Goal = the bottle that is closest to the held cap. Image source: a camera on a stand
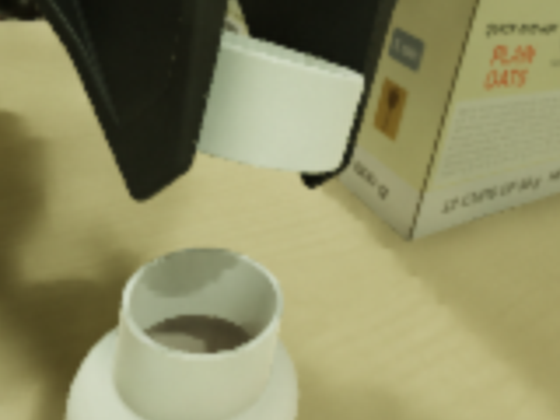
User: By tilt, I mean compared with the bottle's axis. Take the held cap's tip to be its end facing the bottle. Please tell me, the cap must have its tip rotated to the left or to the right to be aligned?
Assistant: To the right.
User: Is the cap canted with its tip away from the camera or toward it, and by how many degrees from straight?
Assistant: Tip toward the camera, 15°
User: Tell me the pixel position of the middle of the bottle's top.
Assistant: (206, 296)
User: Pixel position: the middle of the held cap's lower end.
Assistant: (233, 133)
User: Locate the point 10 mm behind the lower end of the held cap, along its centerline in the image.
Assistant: (248, 85)
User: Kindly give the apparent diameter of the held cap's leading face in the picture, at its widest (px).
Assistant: 230 px
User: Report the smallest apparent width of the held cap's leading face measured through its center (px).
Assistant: 47 px
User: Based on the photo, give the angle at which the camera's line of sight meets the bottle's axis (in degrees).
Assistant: 49°
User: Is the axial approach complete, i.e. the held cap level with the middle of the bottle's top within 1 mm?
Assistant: no
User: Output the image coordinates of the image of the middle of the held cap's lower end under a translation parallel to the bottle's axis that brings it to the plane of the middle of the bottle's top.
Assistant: (204, 296)
